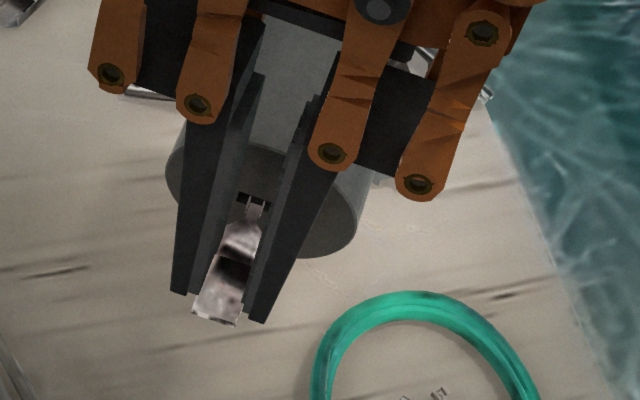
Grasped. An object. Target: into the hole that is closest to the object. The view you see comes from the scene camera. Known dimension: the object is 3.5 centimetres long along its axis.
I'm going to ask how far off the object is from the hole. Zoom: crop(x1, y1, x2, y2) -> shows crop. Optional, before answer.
crop(150, 160, 360, 370)
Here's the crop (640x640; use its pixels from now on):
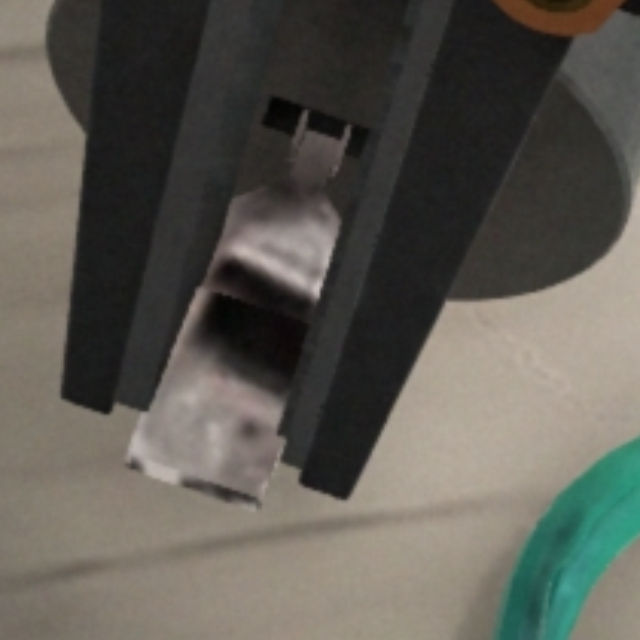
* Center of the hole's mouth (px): x=333, y=133
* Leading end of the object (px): x=325, y=126
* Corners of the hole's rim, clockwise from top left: x=267, y=93, x=407, y=142, x=398, y=172, x=260, y=125
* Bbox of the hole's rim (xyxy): [260, 93, 407, 172]
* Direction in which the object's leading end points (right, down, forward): [0.30, -0.86, 0.42]
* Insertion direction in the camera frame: [0.27, -0.80, 0.53]
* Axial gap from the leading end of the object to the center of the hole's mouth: 2 mm
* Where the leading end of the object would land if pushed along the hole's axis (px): x=332, y=109
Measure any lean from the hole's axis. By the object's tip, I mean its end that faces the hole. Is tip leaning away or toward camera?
toward
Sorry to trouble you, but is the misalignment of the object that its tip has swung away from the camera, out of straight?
No
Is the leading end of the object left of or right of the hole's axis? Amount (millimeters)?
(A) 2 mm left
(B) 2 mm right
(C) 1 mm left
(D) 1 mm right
C
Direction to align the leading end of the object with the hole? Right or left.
Right
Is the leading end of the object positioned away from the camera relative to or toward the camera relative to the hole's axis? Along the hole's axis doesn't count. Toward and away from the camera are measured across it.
Toward
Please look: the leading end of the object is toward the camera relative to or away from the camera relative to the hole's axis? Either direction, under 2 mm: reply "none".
Toward
